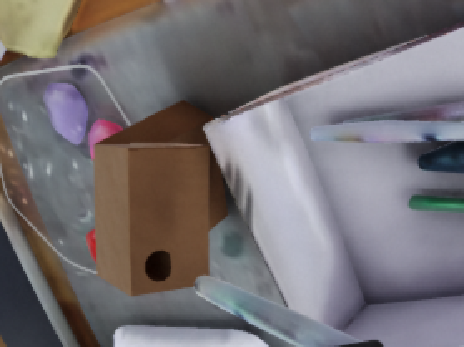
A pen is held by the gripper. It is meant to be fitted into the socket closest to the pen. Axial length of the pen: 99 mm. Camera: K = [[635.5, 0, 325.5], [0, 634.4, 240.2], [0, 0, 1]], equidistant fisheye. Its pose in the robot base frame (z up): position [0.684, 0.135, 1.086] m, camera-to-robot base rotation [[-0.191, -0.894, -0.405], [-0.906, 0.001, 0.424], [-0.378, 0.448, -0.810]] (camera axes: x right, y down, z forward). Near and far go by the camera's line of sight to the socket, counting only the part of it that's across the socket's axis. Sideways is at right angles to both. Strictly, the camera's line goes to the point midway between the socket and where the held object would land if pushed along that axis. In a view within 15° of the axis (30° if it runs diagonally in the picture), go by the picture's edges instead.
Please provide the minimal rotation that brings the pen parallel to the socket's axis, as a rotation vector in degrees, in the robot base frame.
[-3, 2, 4]

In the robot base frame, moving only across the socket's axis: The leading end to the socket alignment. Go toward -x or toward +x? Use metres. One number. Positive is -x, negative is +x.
-0.0021

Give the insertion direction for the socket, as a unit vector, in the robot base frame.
[-0.04, 0.90, -0.44]

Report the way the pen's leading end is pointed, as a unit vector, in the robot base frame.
[0.04, 0.92, -0.39]

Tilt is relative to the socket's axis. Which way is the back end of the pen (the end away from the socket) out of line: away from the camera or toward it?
Away from the camera

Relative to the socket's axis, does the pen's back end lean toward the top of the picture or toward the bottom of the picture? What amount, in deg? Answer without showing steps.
down, 1°

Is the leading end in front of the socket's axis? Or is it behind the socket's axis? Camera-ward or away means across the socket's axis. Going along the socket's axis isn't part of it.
behind

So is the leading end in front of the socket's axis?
no

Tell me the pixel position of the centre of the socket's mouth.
(159, 266)

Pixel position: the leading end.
(200, 283)

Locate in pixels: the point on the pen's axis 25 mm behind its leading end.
(246, 306)

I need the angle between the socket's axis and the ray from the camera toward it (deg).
28°

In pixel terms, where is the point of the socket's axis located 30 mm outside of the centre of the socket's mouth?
(199, 284)

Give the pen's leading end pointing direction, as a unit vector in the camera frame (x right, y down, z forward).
[-0.69, -0.21, 0.69]

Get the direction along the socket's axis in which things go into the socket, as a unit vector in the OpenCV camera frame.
[-0.64, -0.16, 0.75]

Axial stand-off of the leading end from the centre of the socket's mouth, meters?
0.0247 m

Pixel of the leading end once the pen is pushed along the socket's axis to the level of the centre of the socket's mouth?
(166, 268)

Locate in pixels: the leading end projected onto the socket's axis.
(192, 281)

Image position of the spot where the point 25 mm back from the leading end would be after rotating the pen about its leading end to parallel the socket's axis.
(241, 302)
